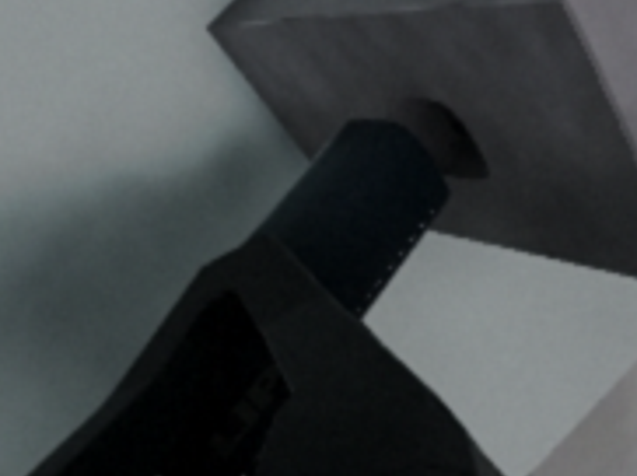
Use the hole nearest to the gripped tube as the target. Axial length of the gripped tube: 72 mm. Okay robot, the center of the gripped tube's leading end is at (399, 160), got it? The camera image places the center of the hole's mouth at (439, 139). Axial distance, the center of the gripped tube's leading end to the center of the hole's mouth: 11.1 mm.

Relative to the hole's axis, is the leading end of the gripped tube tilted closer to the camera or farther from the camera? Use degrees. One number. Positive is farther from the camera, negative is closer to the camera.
4
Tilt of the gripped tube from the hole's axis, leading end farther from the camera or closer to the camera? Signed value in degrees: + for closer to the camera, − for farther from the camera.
-4
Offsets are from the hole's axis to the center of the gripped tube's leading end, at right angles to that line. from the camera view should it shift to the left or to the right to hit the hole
to the right
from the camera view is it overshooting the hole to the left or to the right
to the left
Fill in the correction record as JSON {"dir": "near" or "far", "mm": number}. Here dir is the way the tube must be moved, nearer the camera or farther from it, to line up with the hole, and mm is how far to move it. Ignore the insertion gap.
{"dir": "far", "mm": 4.3}
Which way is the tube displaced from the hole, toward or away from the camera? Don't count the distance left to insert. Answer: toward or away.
toward
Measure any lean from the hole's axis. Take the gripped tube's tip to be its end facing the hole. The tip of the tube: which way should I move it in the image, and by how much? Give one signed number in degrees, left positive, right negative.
-2°
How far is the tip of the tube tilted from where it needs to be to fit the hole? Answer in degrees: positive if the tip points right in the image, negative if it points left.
-2°
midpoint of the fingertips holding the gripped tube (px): (284, 296)
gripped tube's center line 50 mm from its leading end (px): (235, 370)
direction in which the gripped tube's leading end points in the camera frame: [0.60, -0.72, 0.35]
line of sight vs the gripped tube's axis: 61°
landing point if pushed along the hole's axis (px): (432, 119)
